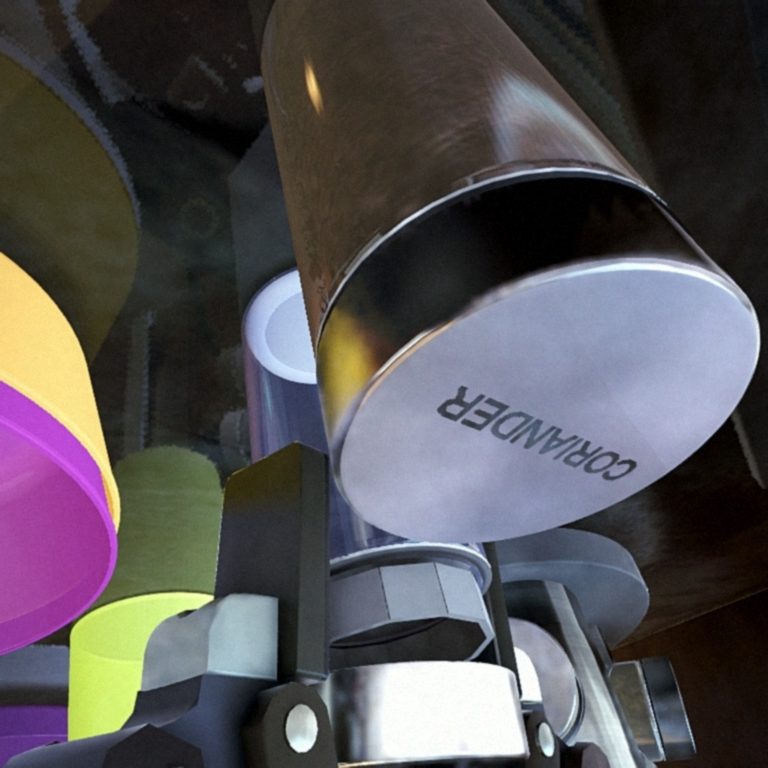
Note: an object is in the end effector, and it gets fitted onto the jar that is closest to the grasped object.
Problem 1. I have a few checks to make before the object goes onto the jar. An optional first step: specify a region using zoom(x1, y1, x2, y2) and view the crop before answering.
zoom(180, 308, 640, 768)
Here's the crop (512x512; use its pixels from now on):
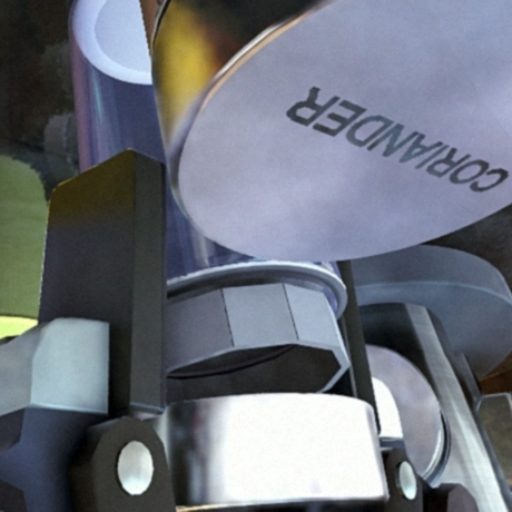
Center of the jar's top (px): (236, 391)
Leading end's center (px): (233, 424)
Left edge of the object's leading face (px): (93, 438)
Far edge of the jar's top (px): (242, 424)
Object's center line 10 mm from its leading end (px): (238, 499)
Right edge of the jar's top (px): (350, 364)
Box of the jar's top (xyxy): [119, 340, 350, 432]
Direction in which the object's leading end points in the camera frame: [-0.08, -0.82, 0.57]
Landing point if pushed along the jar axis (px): (226, 394)
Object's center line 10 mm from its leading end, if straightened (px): (247, 496)
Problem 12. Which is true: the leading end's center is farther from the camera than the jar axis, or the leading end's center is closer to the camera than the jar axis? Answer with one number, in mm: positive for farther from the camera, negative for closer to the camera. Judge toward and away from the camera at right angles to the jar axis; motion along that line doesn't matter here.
+0.4
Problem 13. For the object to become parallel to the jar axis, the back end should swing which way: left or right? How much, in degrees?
Right, 7°
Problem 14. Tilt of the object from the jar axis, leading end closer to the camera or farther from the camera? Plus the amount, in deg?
Closer, 6°
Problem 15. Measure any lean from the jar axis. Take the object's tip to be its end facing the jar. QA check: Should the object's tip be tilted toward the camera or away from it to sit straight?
The tip should be tilted 6° away from the camera.
